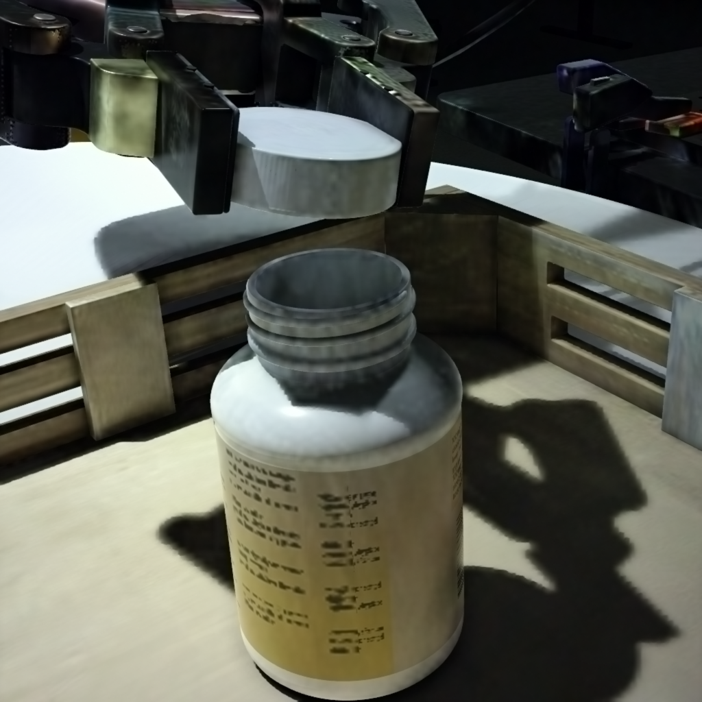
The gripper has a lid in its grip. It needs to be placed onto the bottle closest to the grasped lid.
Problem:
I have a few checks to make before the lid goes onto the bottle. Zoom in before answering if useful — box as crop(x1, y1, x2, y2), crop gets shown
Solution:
crop(150, 150, 480, 480)
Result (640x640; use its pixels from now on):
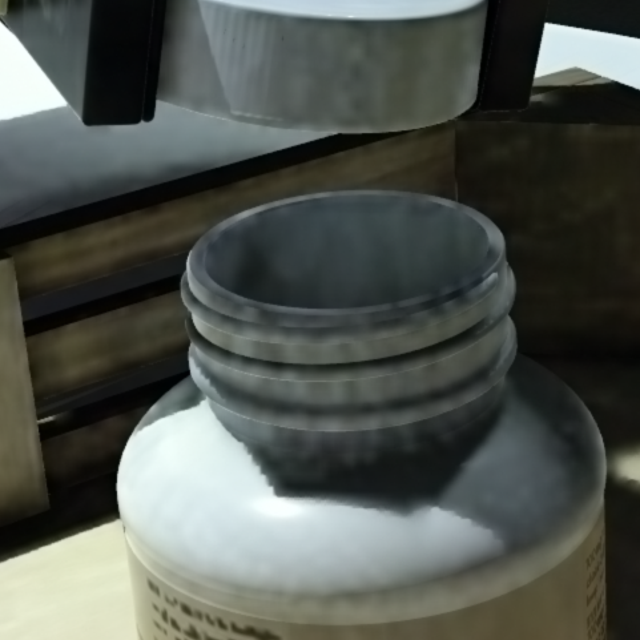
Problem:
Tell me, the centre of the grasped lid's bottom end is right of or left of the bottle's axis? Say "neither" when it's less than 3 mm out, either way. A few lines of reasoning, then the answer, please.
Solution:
Lower end at (289, 71), bottle at (347, 249)
Gap along the axis ≈ 19.7 mm
Pushed straight on, it lands at (303, 243)
Its miss has a component of 43.4 px left
Scale that way ≈ 9.12 px/mm
Offset = 43.4 / 9.12 = 4.8 mm
So: left
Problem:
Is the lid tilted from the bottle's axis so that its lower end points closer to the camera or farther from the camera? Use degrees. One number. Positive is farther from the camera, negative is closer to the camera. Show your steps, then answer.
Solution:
If it were straight, the lid would be seen about 72° from end-on
It's seen about 73° from end-on
Its tail end leans 73 - 72 = 1° farther from the camera, so its lower end points closer to the camera
So: -1
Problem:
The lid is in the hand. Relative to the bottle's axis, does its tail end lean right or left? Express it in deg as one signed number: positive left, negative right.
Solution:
-10
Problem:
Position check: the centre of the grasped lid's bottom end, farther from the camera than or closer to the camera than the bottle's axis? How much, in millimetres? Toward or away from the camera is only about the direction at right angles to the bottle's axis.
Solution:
2.6 mm farther
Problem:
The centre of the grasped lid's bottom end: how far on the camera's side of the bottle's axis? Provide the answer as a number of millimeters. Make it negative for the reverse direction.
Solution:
-2.6
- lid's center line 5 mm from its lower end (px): (294, 25)
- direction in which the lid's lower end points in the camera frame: [-0.12, 0.90, 0.42]
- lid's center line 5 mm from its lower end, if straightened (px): (286, 25)
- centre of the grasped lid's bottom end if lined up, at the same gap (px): (335, 76)
